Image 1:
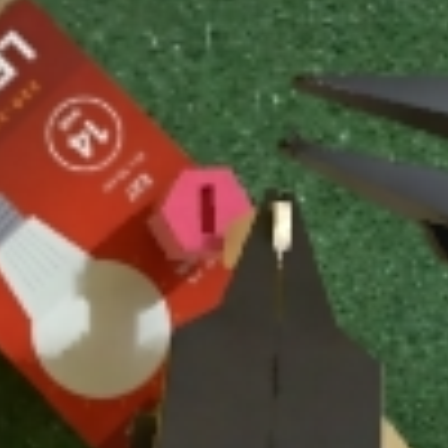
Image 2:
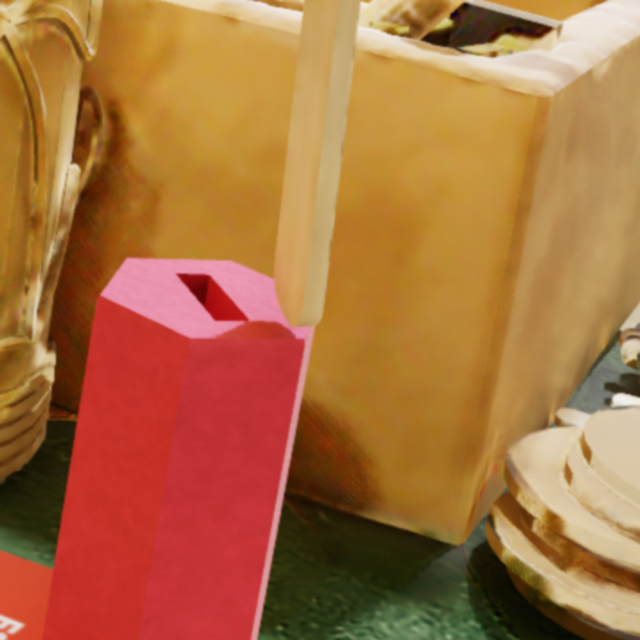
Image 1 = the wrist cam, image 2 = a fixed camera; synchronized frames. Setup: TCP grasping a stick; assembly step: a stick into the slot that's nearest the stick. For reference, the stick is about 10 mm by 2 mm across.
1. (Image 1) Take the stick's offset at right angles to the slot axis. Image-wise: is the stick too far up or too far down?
Too far down

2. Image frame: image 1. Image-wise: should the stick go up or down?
Up

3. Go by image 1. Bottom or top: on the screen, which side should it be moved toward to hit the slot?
top

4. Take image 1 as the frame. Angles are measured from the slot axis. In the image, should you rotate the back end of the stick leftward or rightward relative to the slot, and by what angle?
Rightward, 5°

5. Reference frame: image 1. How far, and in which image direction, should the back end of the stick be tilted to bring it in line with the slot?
5° to the right

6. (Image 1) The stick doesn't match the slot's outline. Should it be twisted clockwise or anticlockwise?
anticlockwise

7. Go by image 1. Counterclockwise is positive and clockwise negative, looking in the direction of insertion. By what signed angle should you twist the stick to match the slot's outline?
+7°

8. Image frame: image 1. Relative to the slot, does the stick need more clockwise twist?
No.

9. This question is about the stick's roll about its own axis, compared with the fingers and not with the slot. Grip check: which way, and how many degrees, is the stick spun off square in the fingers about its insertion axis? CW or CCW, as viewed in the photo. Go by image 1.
CCW 3°

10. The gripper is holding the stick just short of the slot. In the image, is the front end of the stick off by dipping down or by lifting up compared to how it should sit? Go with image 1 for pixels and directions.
up

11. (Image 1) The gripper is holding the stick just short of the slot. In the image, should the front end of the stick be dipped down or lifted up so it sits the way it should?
down

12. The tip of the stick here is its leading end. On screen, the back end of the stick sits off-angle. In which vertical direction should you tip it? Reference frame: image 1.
Up

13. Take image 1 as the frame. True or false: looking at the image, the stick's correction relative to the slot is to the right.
False
